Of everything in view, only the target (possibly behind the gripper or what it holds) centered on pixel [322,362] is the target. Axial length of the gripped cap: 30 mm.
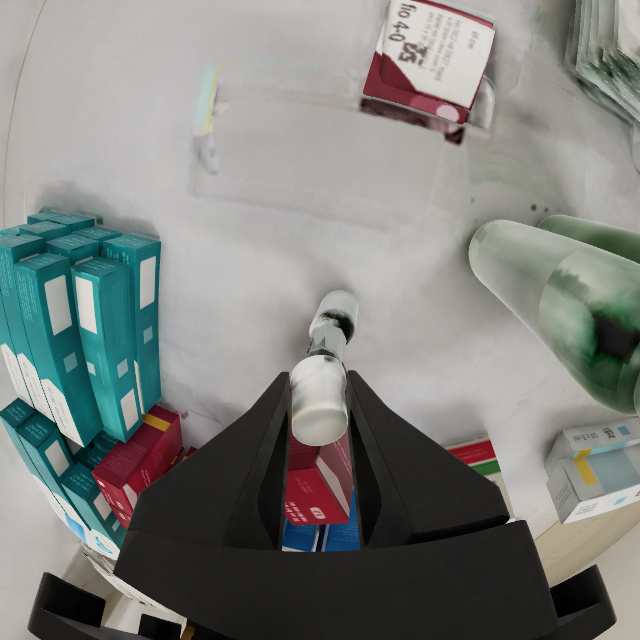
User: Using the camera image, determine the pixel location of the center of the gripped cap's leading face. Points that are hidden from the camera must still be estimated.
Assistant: (317, 376)
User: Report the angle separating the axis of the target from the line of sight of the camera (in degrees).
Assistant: 32°
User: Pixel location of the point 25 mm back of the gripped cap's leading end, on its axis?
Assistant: (319, 418)
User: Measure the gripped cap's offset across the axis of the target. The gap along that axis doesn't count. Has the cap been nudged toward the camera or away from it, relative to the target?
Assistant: Toward it
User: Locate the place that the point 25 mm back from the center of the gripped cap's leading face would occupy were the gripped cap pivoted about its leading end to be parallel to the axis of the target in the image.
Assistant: (304, 417)
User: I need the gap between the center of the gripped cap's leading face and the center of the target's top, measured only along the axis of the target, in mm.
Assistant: 16.8 mm
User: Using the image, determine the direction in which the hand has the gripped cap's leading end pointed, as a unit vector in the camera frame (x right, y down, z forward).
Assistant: [-0.03, -0.40, 0.92]
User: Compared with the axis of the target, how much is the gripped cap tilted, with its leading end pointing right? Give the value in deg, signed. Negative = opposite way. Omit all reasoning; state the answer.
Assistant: -11
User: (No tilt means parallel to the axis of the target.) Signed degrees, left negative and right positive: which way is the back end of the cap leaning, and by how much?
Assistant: +11°
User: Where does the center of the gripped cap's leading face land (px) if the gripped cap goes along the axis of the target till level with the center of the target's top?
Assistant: (324, 356)
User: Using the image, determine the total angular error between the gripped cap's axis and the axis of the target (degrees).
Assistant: 11°
